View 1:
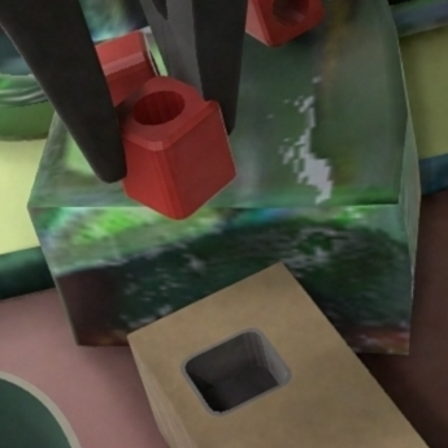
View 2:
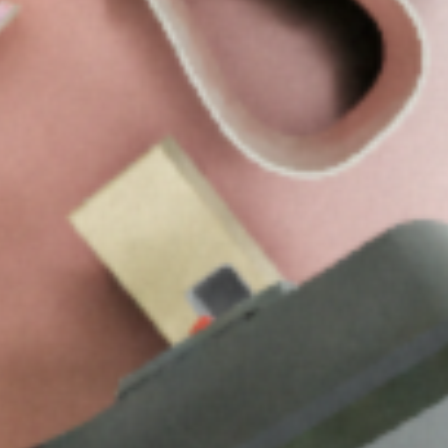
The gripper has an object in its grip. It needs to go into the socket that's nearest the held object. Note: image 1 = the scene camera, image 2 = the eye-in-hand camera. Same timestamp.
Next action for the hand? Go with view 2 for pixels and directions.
Roll the object 21° clockwise, as seen from its tail end. Then push it straight in.
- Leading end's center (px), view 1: (181, 186)
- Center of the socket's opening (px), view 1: (235, 371)
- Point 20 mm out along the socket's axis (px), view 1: (206, 265)
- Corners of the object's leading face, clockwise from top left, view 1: (120, 196), (182, 146), (244, 175), (181, 228)
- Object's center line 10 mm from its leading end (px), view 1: (162, 121)
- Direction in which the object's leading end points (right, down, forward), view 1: [0.17, 0.69, 0.70]
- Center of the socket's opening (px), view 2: (223, 300)
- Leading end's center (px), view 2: (212, 351)
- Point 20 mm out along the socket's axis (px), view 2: (216, 328)
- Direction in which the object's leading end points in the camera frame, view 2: [0.02, -0.25, 0.97]
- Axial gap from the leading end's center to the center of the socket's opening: 33.7 mm
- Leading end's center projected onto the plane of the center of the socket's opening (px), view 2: (223, 299)
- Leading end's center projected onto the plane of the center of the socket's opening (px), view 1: (233, 372)
